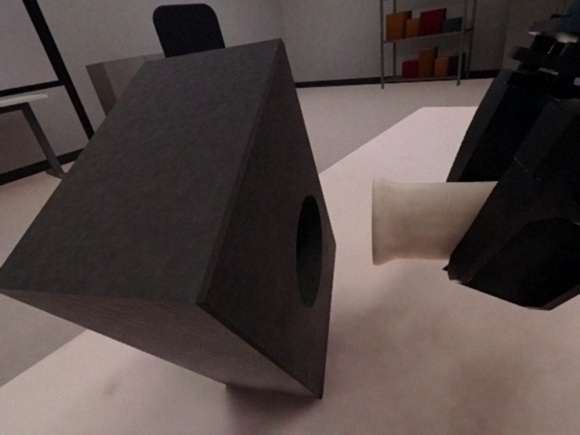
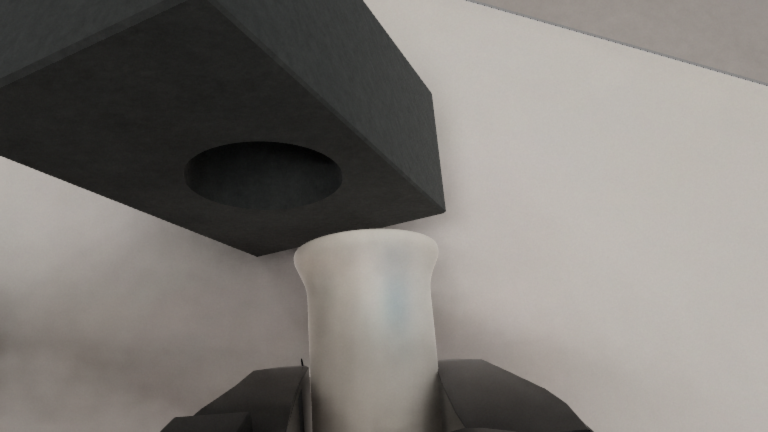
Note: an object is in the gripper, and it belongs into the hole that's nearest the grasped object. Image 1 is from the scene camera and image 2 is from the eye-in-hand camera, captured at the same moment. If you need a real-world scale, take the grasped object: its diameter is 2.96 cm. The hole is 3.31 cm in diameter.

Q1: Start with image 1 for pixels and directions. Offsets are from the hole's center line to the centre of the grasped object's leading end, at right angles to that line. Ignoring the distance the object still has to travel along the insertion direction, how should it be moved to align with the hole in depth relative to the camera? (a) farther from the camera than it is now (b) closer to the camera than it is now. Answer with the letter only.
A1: b
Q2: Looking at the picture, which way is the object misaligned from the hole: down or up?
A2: Up
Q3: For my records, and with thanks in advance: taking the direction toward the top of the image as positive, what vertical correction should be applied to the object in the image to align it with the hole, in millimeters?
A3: -9.4 mm
